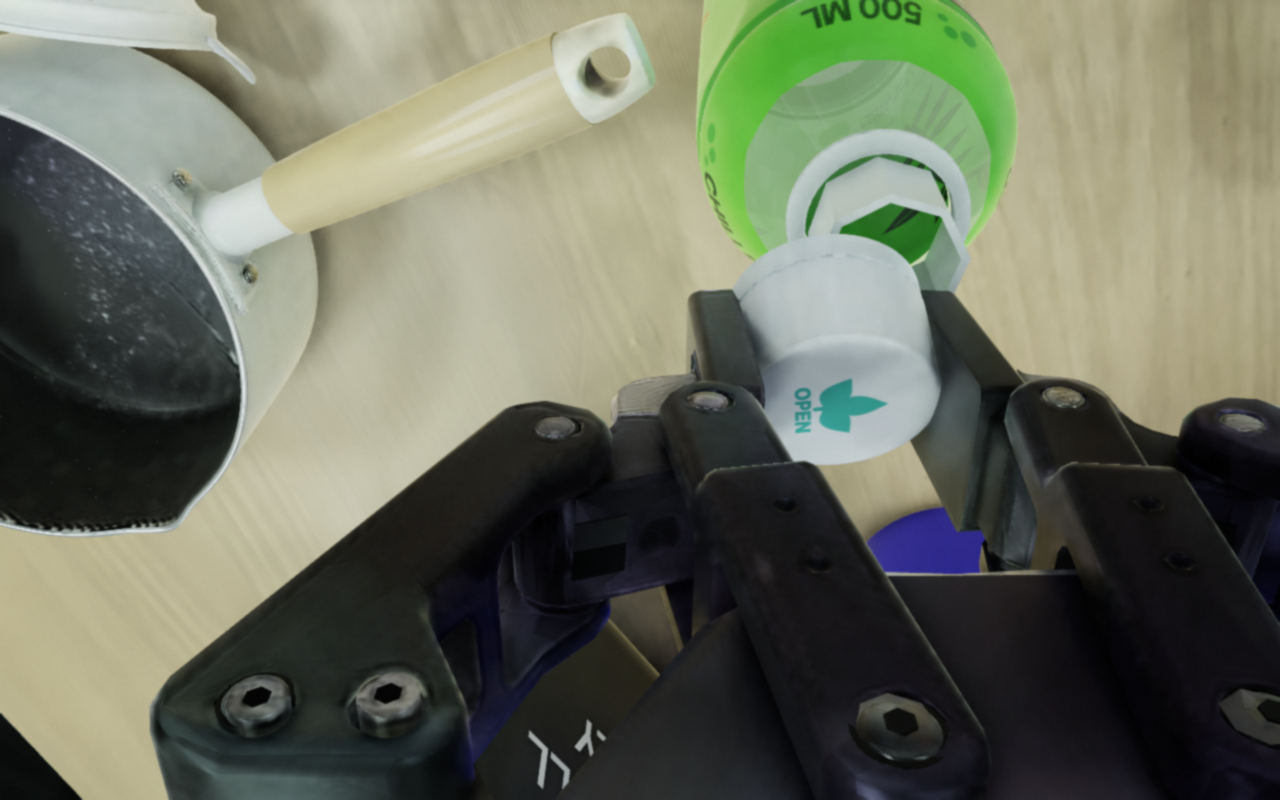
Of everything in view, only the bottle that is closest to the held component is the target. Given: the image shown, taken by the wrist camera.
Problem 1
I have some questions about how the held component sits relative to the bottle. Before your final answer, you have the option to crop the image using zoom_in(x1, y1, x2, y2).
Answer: zoom_in(560, 60, 1080, 580)
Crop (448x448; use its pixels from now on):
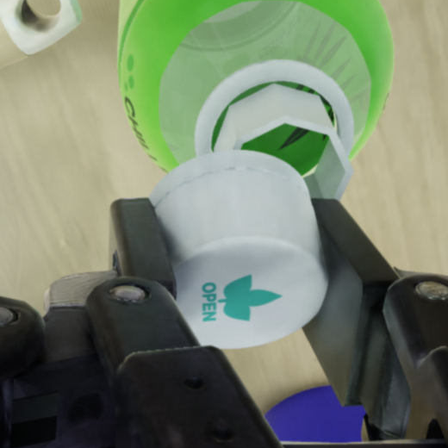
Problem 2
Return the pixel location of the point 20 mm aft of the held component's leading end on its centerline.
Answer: [239, 296]
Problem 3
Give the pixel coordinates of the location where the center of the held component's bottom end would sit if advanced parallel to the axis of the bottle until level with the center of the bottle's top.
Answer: [222, 188]
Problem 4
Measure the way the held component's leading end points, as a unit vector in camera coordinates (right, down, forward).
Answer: [0.00, -0.78, 0.63]
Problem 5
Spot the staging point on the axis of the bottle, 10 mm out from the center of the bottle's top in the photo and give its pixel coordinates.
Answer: [292, 201]
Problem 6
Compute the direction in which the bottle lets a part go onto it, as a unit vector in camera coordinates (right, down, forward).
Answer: [0.07, -0.53, 0.84]
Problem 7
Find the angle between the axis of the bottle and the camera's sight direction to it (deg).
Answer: 27 degrees
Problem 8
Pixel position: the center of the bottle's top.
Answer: [285, 177]
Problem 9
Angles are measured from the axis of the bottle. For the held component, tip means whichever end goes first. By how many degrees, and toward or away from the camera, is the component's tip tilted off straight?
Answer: 19 degrees, toward the camera.
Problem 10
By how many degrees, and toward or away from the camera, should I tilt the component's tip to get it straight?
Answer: 19 degrees, away from the camera.
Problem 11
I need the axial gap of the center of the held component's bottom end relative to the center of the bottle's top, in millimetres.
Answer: 9.2 mm
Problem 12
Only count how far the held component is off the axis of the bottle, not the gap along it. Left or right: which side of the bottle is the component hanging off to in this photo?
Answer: left
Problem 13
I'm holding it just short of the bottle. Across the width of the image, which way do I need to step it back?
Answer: To the right.
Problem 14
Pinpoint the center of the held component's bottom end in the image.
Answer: [225, 210]
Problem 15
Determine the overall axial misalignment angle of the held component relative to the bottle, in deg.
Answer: 19 degrees
